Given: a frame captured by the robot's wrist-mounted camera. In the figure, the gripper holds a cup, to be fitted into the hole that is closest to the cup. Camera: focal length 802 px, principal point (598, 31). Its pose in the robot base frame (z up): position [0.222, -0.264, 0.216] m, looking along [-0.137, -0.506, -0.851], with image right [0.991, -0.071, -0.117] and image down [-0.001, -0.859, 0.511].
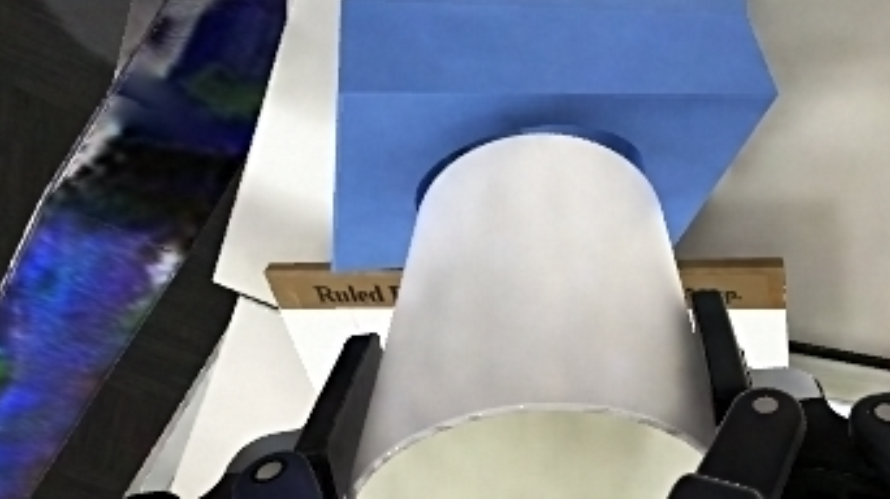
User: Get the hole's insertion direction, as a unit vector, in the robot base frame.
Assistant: [-0.27, 0.34, -0.90]
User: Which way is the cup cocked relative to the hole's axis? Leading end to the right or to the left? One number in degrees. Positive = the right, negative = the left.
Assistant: +6
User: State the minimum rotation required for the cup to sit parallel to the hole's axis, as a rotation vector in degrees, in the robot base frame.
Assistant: [21, 6, -4]
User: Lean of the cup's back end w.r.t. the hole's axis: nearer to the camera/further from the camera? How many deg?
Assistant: nearer, 22°
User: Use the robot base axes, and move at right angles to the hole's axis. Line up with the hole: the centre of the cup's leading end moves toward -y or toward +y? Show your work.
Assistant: Move to the right ≈ -0.5 mm, along [0.96, 0.00, -0.28]
Move further from the camera ≈ 16.0 mm, along [-0.09, -0.94, -0.33]
y: -0.5 × 0.0 + 16.0 × -0.94 = -15.0 mm
=> -y
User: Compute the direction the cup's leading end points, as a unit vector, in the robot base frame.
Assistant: [-0.18, -0.03, -0.98]
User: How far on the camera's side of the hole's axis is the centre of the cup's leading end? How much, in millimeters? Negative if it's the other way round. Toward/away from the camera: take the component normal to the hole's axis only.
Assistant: +16.0
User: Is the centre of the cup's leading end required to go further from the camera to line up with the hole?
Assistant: yes
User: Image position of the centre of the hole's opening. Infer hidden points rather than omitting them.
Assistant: (533, 190)
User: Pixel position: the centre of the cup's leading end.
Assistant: (541, 230)
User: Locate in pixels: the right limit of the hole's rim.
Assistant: (645, 171)
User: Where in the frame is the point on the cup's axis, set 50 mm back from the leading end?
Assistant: (541, 393)
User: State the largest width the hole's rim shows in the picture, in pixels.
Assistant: 233 px
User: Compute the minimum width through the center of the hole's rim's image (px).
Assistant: 114 px
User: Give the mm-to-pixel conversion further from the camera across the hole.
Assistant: 1.6
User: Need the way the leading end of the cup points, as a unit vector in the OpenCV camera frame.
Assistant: [-0.07, -0.48, 0.88]
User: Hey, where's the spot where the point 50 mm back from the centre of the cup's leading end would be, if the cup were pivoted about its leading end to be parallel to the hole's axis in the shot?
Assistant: (571, 428)
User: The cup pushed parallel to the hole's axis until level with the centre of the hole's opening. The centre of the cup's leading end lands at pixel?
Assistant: (530, 163)
